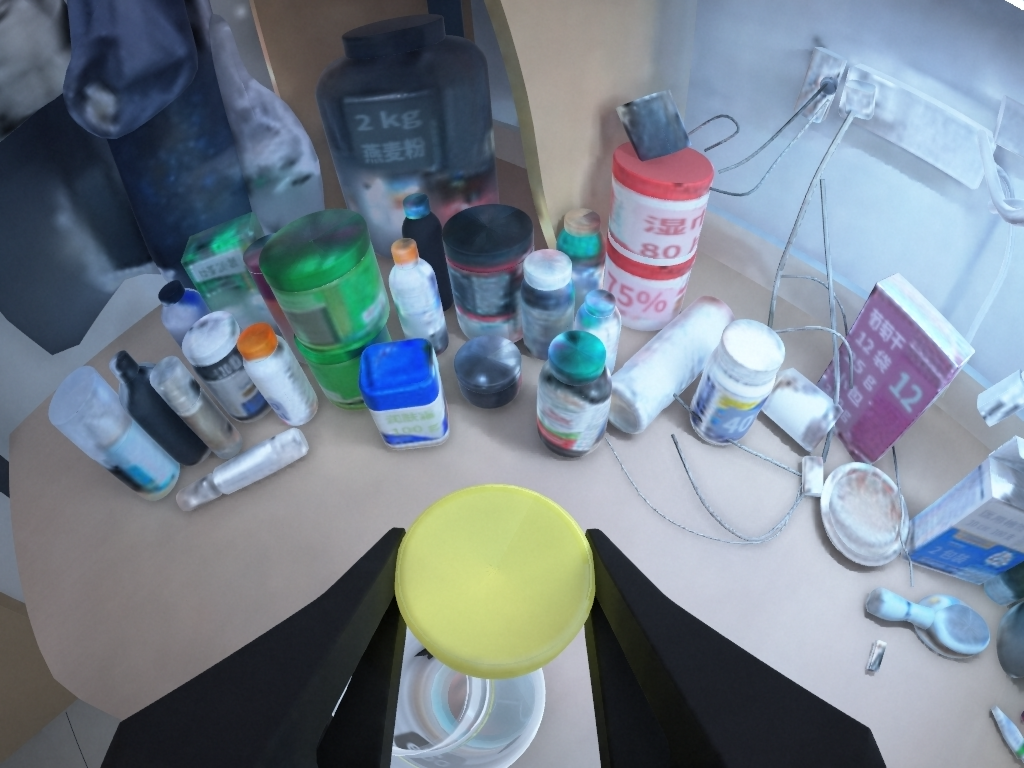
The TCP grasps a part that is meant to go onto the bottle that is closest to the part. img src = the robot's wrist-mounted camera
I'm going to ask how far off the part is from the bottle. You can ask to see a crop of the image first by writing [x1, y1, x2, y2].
[200, 178, 790, 768]
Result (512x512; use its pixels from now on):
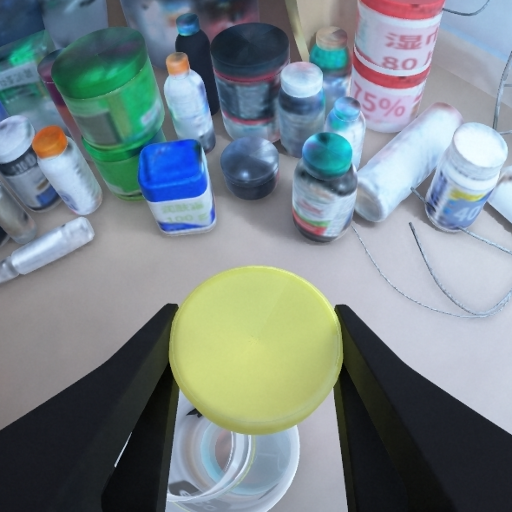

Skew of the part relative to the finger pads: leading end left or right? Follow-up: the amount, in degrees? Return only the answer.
0°

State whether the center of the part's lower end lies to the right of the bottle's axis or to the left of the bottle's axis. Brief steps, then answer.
Leading end at (256,359), bottle at (169,436)
Gap along the axis ≈ 4.2 mm
Pushed straight on, it lands at (257,363)
Its miss has a component of 85.9 px right
Scale that way ≈ 3.62 px/mm
Offset = 85.9 / 3.62 = 23.7 mm
So: Right

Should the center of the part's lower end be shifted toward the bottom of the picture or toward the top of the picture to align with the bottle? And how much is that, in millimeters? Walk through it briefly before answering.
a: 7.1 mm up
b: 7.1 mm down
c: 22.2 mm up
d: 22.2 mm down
Leading end at (256,359), bottle at (169,436)
Gap along the axis ≈ 4.2 mm
Pushed straight on, it lands at (257,363)
Its miss has a component of 77.6 px toward the top of the picture
Scale that way ≈ 3.49 px/mm
Offset = 77.6 / 3.49 = 22.2 mm
So: d

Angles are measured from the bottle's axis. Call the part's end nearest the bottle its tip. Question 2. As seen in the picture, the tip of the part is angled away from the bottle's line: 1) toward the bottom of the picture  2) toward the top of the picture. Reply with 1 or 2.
1

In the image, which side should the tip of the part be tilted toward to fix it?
Right

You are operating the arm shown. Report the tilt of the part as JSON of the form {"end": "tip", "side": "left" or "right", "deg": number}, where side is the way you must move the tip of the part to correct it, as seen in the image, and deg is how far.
{"end": "tip", "side": "right", "deg": 5}

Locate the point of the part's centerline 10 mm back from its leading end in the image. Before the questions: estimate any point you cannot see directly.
(256,349)

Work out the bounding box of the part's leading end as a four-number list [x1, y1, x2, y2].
[178, 290, 332, 435]

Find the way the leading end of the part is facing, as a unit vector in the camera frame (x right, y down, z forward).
[-0.03, 0.64, 0.77]

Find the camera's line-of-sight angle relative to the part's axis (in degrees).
15

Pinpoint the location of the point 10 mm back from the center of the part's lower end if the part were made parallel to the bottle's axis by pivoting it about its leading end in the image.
(252,351)

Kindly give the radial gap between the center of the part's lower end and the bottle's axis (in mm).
32.5
